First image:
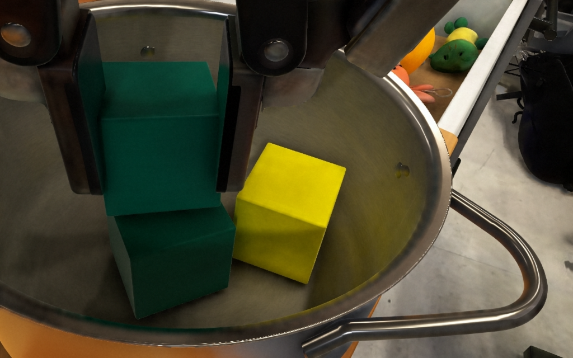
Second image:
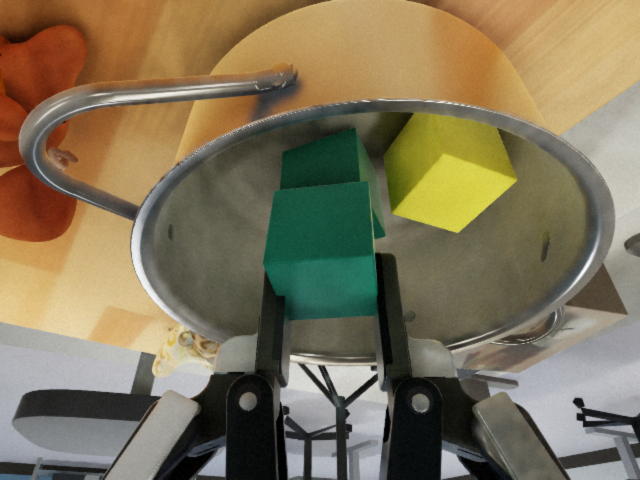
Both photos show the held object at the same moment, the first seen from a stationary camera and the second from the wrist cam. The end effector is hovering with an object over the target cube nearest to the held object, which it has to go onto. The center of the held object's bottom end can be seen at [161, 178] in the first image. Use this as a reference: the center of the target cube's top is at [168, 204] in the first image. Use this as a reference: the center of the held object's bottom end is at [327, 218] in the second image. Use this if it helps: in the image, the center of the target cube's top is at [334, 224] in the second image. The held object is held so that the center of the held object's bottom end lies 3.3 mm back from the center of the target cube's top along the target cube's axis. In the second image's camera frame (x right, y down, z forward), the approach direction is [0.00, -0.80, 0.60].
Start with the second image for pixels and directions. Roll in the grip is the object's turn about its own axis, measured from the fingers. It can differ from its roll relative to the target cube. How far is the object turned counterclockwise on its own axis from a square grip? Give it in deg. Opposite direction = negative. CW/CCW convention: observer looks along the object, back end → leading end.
7
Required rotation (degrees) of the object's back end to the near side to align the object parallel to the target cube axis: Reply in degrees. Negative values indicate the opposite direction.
-5
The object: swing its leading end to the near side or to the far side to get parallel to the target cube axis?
near side
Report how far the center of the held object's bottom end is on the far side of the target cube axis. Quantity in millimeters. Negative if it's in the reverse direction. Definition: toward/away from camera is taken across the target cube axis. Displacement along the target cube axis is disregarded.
-7
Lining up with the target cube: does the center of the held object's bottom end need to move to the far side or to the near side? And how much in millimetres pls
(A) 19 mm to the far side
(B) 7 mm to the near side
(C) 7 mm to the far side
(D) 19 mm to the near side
C
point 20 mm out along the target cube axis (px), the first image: [168, 150]
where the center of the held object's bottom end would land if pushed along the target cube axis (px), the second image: [327, 210]
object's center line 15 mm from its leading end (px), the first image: [159, 134]
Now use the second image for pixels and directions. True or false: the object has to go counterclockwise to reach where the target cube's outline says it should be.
True.
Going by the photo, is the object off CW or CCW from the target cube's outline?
It's off 14° CW.
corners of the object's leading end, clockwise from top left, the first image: [107, 152], [205, 146], [220, 207], [106, 217]
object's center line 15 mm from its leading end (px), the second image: [326, 253]
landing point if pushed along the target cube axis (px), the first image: [161, 186]
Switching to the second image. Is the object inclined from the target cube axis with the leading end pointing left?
no
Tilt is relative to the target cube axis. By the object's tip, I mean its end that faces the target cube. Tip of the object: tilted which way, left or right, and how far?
2° to the right
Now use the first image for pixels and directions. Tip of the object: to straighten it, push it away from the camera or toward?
Away
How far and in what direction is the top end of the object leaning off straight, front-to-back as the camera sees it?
5° away from the camera
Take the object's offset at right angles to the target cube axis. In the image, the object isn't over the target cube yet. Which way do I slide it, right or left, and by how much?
Right, 2 mm
